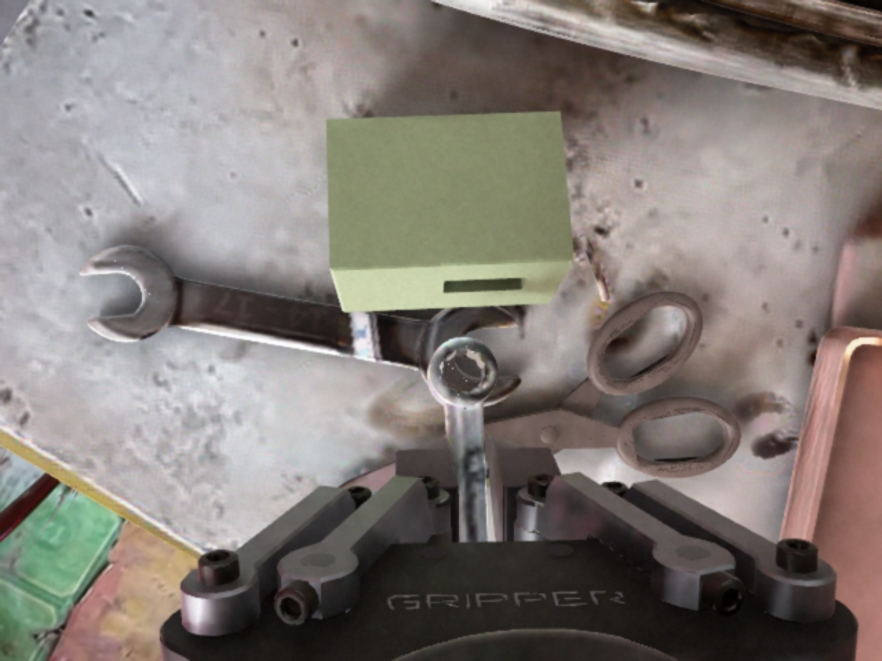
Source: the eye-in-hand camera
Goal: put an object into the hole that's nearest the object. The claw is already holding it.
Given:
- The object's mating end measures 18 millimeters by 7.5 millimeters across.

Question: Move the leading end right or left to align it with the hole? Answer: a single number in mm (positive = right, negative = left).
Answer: 7.0

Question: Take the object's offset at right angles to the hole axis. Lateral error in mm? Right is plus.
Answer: -7.0 mm

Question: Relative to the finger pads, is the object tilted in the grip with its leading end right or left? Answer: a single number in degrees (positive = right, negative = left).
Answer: -2

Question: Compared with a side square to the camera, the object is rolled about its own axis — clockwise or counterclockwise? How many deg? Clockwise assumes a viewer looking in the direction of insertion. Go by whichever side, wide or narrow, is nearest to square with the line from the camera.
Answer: clockwise, 6 deg

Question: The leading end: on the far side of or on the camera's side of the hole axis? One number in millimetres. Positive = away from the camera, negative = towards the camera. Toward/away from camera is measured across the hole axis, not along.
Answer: 1.9

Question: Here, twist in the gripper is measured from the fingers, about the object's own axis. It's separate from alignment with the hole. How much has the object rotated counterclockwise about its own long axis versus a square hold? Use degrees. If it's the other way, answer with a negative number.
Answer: -3
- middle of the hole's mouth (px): [484, 285]
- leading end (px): [461, 339]
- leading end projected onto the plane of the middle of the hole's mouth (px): [457, 289]
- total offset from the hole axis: 7.3 mm
